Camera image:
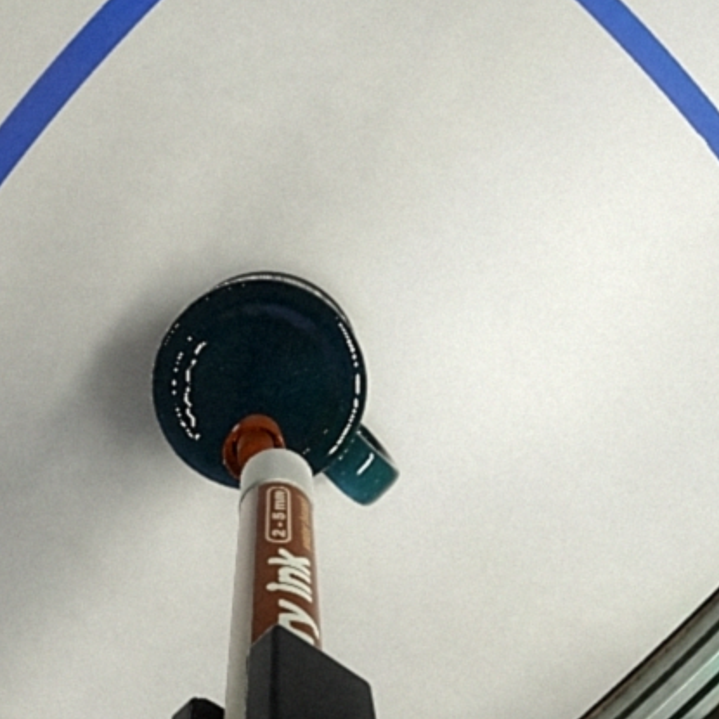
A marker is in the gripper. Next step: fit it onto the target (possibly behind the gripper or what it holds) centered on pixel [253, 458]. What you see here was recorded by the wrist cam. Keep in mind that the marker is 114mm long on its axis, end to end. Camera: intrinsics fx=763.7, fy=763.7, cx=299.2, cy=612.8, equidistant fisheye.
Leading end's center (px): [276, 479]
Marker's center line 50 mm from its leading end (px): [275, 600]
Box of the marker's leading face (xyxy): [241, 447, 312, 510]
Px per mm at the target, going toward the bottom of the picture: 3.4
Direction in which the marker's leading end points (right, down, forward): [-0.02, -0.62, 0.78]
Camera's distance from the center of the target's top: 21.5 cm
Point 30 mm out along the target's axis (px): [248, 488]
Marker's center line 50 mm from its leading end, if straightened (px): [272, 550]
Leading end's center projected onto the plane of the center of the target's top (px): [277, 458]

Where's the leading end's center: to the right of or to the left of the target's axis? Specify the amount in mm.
Right, 6.8 mm

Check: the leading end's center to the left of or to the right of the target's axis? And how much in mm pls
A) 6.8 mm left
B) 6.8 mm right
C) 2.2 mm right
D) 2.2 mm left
B

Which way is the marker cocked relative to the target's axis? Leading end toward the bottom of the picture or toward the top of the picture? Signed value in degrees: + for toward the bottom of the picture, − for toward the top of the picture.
-13
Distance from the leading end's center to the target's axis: 6.8 mm
